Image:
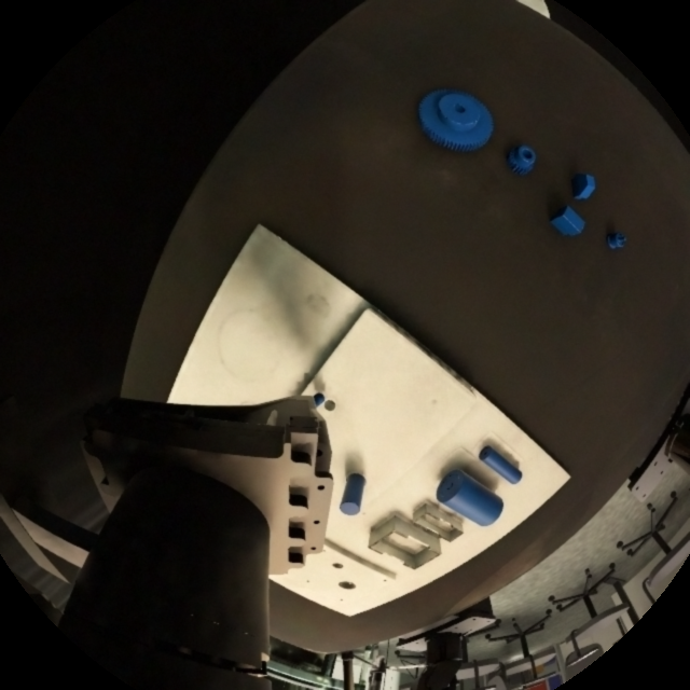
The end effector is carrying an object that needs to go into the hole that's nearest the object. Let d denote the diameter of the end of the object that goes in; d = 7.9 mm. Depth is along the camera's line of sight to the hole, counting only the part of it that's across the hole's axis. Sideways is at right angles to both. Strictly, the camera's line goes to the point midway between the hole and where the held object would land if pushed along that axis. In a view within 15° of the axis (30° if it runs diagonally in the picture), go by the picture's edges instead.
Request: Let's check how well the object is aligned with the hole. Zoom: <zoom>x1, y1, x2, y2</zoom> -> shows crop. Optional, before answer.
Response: <zoom>270, 350, 380, 460</zoom>
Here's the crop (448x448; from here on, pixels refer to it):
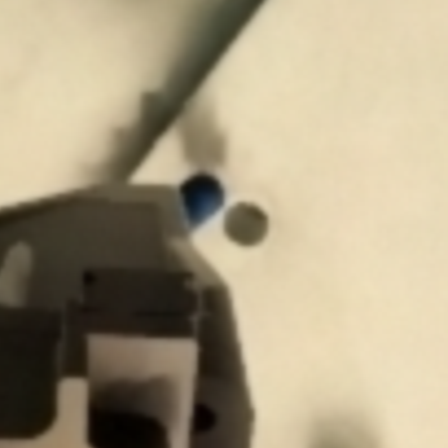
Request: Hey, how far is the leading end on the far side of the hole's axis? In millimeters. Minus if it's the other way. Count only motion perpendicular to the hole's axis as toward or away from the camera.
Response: -4.6
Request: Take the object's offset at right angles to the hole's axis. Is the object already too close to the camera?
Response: Yes
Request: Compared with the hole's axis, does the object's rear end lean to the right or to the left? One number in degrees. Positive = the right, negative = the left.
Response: -8
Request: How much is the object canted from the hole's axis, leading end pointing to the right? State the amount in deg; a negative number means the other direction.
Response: 8
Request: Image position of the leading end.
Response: (205, 193)
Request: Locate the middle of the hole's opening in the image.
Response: (245, 224)
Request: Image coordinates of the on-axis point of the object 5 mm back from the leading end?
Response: (193, 202)
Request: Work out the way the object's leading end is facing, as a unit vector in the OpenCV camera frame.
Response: [0.32, -0.17, 0.93]
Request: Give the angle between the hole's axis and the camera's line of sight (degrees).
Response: 26
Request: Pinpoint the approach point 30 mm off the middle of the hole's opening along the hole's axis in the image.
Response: (205, 296)
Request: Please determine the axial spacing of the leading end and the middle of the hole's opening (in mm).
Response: 6.7
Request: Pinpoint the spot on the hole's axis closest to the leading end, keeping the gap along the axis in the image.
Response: (237, 239)
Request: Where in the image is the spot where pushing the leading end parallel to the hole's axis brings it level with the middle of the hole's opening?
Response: (214, 179)
